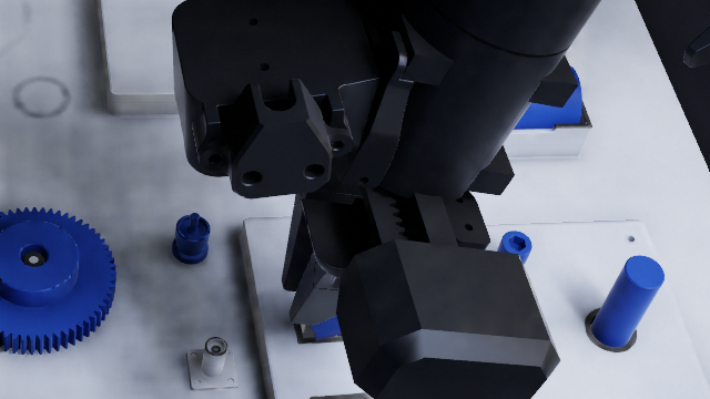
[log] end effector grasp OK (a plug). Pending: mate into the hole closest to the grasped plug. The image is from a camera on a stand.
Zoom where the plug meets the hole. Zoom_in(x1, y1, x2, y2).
zoom_in(270, 279, 390, 399)
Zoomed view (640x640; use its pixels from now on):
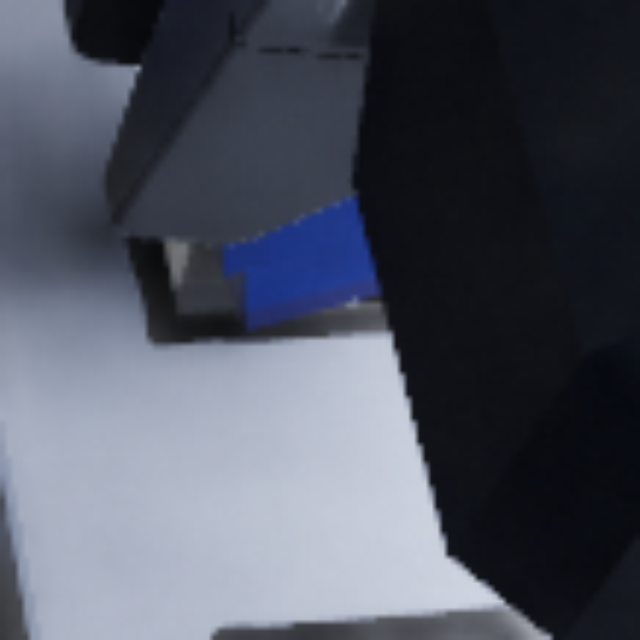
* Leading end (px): (336, 258)
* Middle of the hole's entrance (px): (290, 248)
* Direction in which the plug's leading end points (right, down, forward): [-0.01, 0.65, 0.76]
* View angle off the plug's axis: 36°
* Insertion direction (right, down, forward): [-0.18, 0.63, 0.76]
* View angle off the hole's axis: 36°
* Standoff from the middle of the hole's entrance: 3 mm
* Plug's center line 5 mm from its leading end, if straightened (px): (348, 219)
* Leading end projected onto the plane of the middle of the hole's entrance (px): (329, 281)
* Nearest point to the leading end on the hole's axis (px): (297, 226)
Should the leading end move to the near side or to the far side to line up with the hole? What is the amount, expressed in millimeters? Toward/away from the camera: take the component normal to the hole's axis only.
Far side, 2 mm
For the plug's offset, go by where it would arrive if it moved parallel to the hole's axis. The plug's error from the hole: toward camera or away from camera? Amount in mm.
Toward camera, 2 mm.
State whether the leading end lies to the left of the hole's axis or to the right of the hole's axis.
Right
